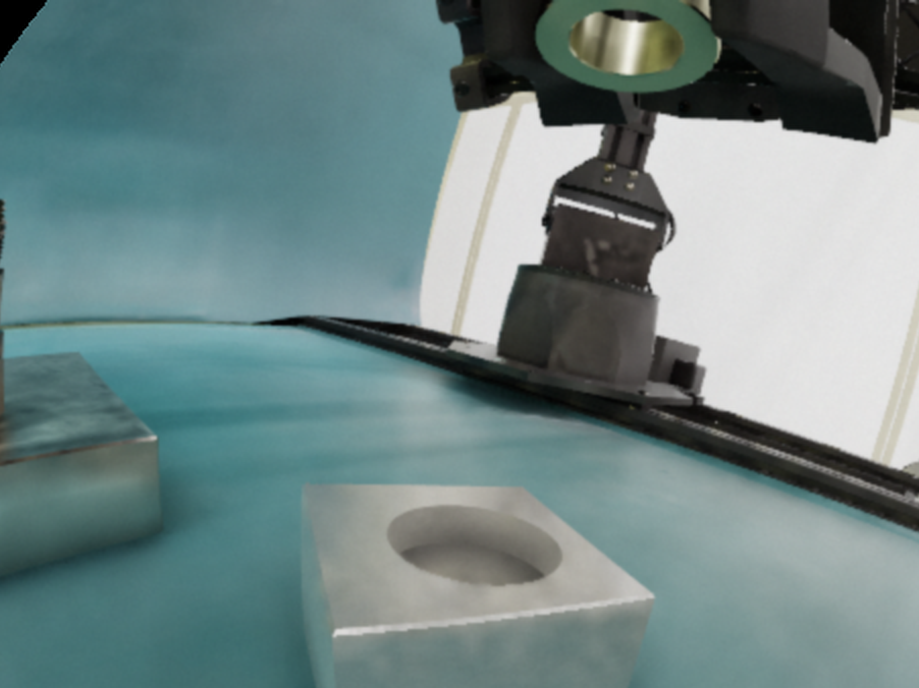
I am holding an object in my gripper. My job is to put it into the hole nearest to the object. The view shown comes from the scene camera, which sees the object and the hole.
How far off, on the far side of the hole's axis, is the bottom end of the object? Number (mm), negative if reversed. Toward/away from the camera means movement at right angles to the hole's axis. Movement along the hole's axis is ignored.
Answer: -6
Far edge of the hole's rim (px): (482, 508)
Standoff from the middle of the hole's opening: 74 mm

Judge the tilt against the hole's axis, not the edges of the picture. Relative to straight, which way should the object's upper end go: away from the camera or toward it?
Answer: Its upper end should go toward the camera.

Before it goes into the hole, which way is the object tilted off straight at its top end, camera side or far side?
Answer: Far side

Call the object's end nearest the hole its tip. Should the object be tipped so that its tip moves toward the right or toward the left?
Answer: Its tip should move toward the left.

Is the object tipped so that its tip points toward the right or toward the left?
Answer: Its tip points toward the right.
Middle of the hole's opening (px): (475, 539)
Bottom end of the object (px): (626, 45)
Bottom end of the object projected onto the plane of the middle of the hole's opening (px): (499, 562)
